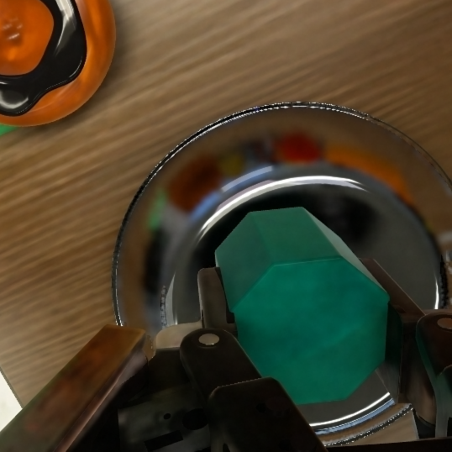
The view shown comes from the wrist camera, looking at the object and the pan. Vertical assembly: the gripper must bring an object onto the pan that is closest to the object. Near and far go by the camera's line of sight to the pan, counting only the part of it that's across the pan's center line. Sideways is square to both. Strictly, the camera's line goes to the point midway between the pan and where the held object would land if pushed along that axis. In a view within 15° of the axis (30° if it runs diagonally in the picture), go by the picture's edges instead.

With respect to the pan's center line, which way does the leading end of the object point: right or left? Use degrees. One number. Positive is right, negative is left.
-1
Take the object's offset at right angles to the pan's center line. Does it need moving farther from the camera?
Yes.
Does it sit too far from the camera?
No.
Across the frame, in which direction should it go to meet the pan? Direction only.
right
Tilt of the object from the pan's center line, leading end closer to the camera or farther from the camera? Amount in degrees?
5° closer
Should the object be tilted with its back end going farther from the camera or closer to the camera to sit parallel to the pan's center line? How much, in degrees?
5° closer
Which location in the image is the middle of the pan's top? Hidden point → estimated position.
[302, 314]
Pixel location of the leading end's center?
[278, 268]
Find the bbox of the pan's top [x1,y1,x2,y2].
[167, 181, 438, 435]
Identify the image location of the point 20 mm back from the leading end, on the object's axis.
[293, 297]
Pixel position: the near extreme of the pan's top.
[249, 191]
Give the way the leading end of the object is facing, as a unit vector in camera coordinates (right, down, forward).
[-0.03, -0.25, 0.97]
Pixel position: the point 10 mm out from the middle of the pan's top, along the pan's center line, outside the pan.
[308, 326]
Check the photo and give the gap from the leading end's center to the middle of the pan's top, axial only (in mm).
17.5
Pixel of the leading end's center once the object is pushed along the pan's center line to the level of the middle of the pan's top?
[271, 250]
